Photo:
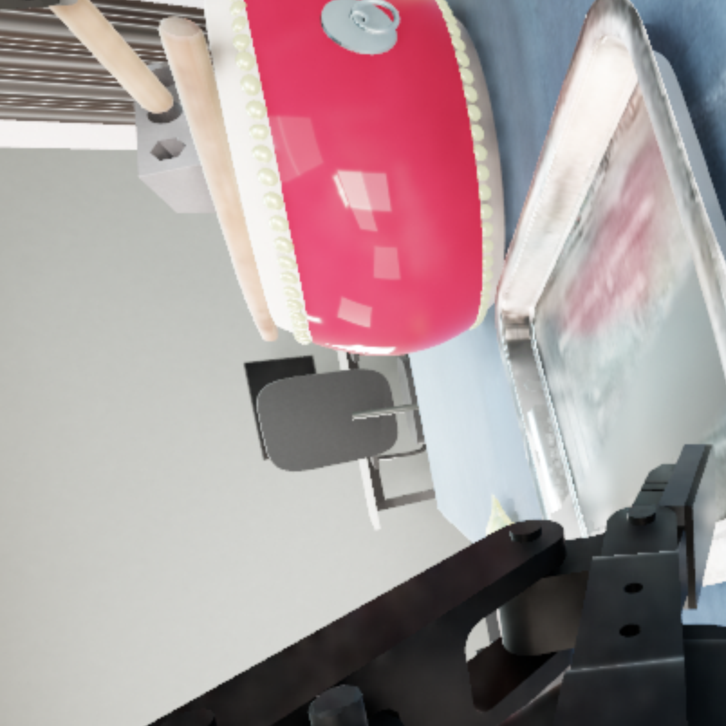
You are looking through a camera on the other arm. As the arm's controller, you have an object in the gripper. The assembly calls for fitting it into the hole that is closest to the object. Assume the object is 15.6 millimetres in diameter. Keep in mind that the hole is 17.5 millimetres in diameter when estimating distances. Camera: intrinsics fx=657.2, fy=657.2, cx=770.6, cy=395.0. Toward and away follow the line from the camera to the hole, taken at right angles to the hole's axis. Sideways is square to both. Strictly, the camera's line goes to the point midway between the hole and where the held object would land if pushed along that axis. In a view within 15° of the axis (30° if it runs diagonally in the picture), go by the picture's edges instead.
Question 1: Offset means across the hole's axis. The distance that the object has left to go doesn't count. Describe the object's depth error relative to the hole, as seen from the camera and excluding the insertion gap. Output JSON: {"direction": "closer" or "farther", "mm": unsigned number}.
{"direction": "farther", "mm": 2.6}
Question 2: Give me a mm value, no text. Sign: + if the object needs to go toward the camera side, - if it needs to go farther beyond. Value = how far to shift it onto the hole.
2.6
